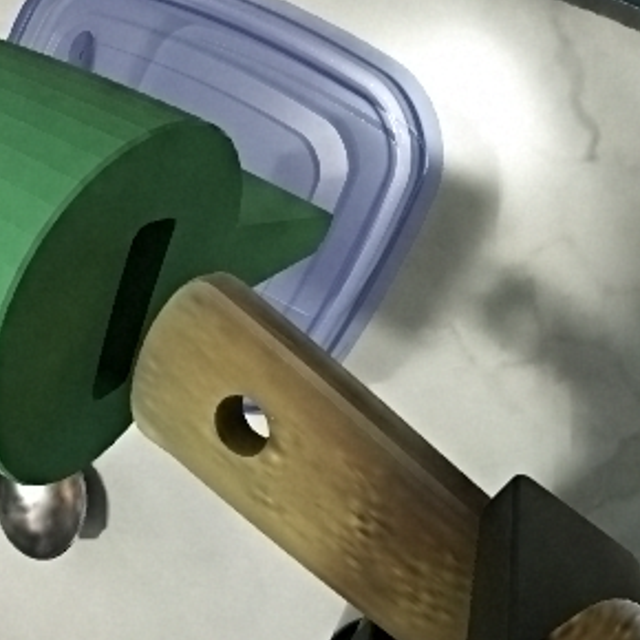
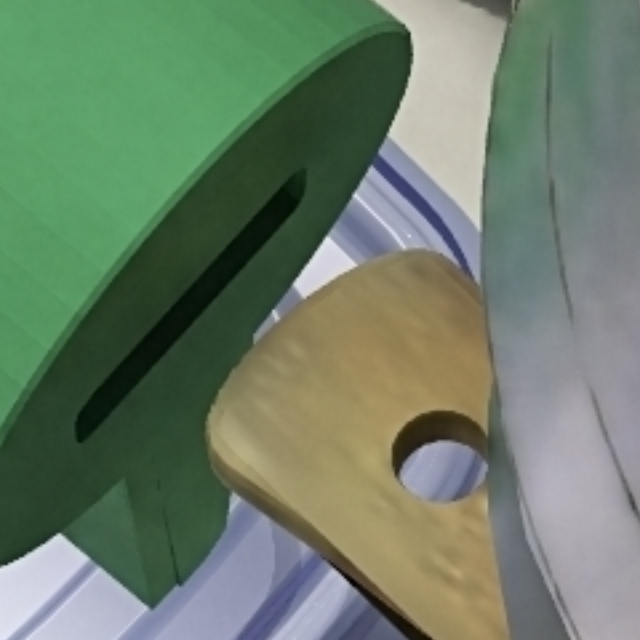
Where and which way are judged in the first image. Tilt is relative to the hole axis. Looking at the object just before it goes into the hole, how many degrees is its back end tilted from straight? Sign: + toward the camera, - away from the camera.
+2°
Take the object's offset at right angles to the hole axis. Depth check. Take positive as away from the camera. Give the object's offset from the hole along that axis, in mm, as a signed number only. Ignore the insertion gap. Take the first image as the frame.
-6.2
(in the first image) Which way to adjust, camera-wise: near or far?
Far.
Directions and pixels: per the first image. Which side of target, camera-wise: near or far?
Near.
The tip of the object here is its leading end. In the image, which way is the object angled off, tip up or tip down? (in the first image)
Tip up
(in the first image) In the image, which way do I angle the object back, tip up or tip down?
Tip down
